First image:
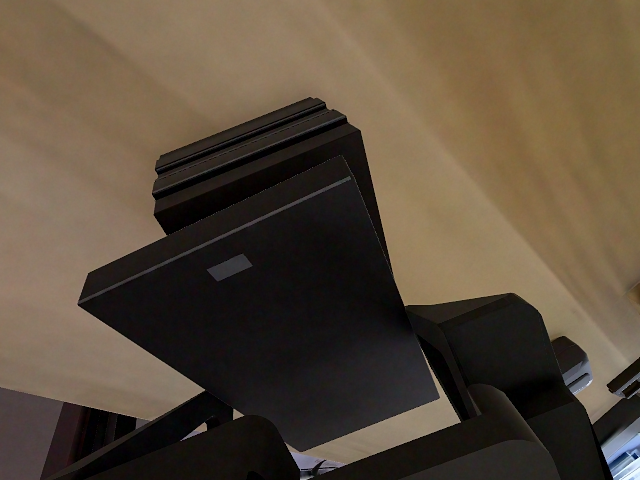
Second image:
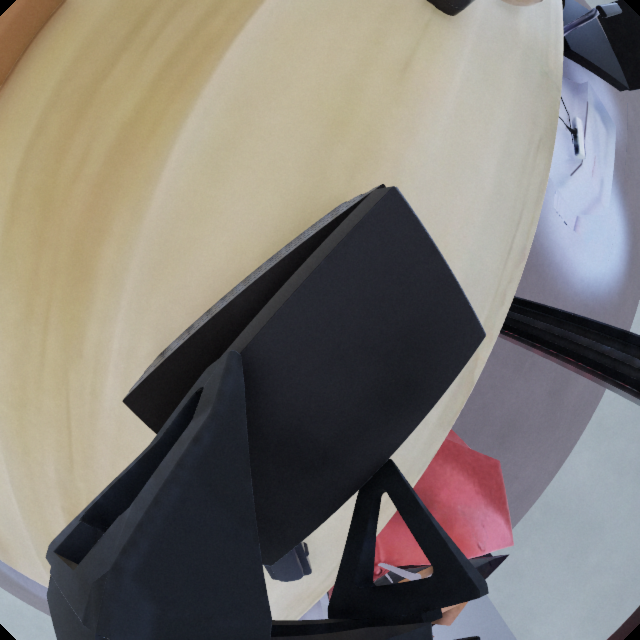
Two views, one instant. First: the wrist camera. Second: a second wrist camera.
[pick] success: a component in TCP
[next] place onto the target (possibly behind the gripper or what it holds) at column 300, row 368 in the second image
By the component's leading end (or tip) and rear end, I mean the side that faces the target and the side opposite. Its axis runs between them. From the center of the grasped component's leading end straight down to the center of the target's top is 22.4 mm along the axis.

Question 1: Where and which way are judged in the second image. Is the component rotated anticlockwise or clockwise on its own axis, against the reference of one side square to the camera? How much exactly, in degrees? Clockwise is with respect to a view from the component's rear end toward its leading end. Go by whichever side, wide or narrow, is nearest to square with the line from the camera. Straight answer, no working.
17 degrees anticlockwise
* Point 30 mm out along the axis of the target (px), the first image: (338, 353)
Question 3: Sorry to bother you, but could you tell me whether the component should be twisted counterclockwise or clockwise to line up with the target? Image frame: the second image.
Clockwise
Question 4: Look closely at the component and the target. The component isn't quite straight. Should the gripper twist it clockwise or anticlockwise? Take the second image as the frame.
clockwise
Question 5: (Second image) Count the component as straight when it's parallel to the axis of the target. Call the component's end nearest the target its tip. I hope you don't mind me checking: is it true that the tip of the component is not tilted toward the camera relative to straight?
No
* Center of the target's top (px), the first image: (318, 311)
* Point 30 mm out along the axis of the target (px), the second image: (310, 399)
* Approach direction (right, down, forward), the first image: [-0.31, -0.48, 0.82]
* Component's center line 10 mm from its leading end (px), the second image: (316, 427)
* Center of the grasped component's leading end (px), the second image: (307, 414)
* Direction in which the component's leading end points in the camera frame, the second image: [-0.38, -0.25, 0.89]
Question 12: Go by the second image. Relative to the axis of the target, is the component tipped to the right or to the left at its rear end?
Right
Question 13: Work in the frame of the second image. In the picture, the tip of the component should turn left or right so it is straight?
right
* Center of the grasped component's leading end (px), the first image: (310, 340)
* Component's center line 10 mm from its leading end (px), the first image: (315, 359)
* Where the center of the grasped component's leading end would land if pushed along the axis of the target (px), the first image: (298, 308)
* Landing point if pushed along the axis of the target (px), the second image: (300, 390)
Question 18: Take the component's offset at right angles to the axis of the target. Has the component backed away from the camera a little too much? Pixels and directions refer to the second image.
Yes
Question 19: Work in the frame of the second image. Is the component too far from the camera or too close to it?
Too far from the camera, by 11.0 mm.
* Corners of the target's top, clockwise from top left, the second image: (120, 401), (384, 181), (469, 326), (240, 500)
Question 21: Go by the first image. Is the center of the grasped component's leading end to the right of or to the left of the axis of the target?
Left
